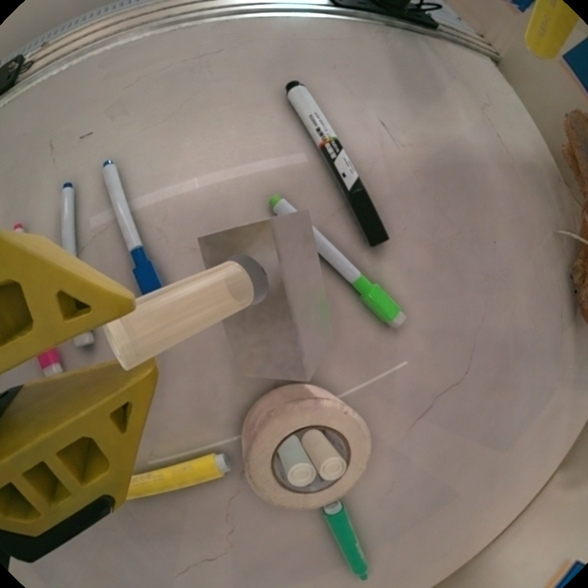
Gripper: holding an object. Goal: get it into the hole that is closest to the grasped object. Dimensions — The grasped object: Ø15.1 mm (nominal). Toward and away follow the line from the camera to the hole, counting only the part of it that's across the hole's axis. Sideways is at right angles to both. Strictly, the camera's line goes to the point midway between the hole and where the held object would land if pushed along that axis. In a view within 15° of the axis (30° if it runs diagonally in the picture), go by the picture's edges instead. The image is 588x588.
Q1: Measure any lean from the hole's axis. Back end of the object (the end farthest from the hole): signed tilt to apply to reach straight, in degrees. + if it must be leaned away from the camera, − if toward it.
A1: -15°
